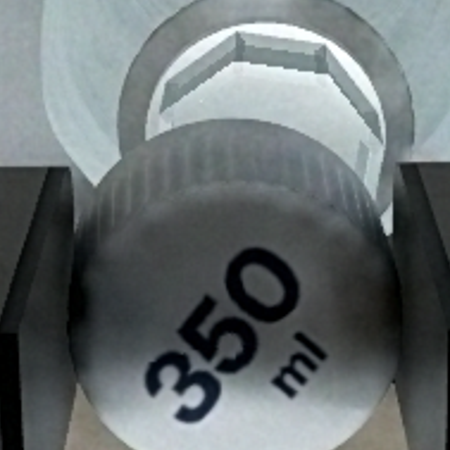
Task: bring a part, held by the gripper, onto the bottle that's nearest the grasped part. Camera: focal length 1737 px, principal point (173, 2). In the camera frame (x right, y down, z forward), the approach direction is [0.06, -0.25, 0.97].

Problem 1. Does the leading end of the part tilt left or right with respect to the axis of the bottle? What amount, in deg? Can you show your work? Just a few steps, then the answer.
Leading end at (229, 261)
10 mm back along its center line: (234, 314)
If it were straight, that would be at (226, 306)
The difference has a component of 9.1 px right
At about 11.29 px/mm, that's 9.1 / 11.29 = 0.8 mm
Its rear end leans asin(0.8 / 10) = 5° that way, so its leading end points left
So: 5° left
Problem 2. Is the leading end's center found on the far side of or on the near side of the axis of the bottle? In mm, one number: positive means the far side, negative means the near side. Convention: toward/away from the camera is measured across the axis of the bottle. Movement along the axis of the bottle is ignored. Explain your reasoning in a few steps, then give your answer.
Leading end at (229, 261), bottle at (264, 174)
Gap along the axis ≈ 13.1 mm
Pushed straight on, it lands at (232, 210)
Its miss has a component of 37.5 px to the far side
Scale that way ≈ 9.3 px/mm
Offset = 37.5 / 9.3 = 4.0 mm
So: 4.0
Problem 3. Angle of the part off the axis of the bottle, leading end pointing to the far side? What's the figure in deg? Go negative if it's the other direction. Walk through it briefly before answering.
If it were straight, the part would be seen about 23° from end-on
It's seen about 28° from end-on
Its rear end leans 28 - 23 = 5° to the far side, so its leading end points to the near side
So: -5
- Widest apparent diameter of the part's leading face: 314 px
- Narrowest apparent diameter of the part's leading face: 280 px
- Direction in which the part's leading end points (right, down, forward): [-0.02, -0.32, 0.95]
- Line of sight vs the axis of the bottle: 20°
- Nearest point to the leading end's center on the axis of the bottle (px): (263, 223)
